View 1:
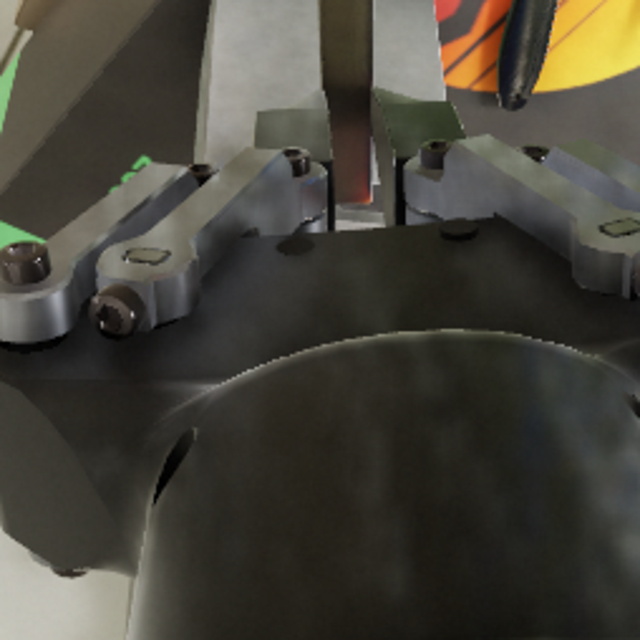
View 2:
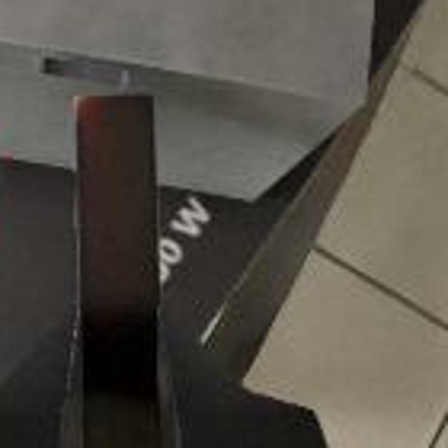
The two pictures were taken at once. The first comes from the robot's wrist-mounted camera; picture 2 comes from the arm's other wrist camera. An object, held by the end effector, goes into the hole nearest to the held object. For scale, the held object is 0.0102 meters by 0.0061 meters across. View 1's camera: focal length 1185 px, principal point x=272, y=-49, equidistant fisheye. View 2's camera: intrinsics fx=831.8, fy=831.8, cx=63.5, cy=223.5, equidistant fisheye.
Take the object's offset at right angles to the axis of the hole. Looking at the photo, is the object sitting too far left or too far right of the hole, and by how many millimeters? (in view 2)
Too far right, 4.7 mm
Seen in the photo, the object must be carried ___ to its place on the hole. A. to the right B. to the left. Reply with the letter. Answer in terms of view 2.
B
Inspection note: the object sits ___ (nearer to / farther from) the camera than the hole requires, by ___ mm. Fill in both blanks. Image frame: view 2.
Nearer to, 3.0 mm
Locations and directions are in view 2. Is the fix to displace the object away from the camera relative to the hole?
Yes
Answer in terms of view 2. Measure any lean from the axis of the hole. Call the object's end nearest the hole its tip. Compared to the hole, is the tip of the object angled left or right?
Left.
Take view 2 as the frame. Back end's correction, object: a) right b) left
b
